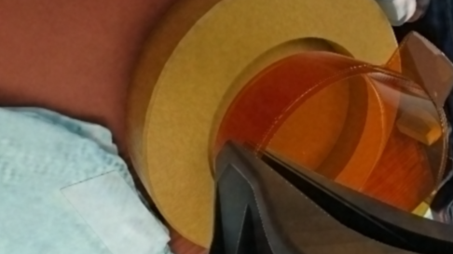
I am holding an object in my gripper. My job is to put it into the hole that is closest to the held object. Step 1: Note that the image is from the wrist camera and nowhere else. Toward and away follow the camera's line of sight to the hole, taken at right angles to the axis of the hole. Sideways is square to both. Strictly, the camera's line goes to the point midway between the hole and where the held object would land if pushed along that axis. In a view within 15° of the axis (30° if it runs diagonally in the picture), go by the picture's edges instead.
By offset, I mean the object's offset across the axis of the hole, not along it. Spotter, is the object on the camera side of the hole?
Yes
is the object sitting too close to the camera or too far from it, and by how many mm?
too close to the camera, 4.0 mm
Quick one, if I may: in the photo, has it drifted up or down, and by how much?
Down, 2.7 mm
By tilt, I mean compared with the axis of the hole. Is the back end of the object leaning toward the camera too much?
Yes
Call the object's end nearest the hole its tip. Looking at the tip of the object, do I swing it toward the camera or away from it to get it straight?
Toward
